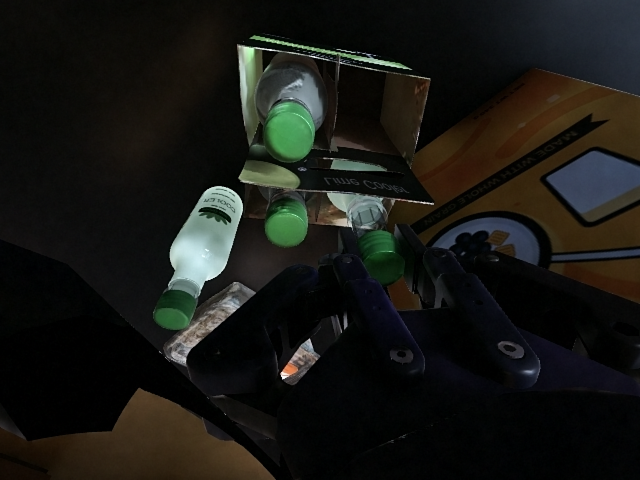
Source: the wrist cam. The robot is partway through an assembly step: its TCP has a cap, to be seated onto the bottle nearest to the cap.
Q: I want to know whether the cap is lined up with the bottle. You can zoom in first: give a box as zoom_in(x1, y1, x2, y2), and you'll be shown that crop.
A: zoom_in(320, 210, 430, 320)
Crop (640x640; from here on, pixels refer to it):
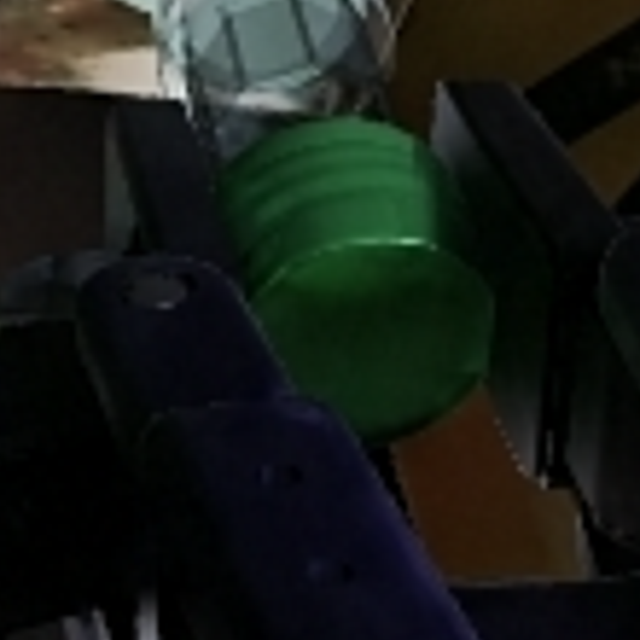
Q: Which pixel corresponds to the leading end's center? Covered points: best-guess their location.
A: [320, 226]
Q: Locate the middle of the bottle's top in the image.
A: [300, 143]
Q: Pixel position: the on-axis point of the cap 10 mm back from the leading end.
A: [343, 296]
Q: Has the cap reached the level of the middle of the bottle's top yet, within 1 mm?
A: no
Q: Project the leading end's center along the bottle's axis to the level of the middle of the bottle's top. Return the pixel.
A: [288, 116]
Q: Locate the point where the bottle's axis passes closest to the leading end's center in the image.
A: [333, 253]
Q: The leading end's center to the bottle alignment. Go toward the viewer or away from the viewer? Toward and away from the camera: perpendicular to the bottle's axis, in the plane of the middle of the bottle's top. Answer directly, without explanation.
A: away
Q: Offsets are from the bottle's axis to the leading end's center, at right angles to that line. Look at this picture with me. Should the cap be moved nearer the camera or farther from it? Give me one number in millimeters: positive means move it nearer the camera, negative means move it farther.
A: -3.6 mm
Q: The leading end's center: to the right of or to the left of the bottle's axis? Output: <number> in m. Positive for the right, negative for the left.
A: -0.0004
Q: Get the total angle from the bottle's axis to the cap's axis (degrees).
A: 2
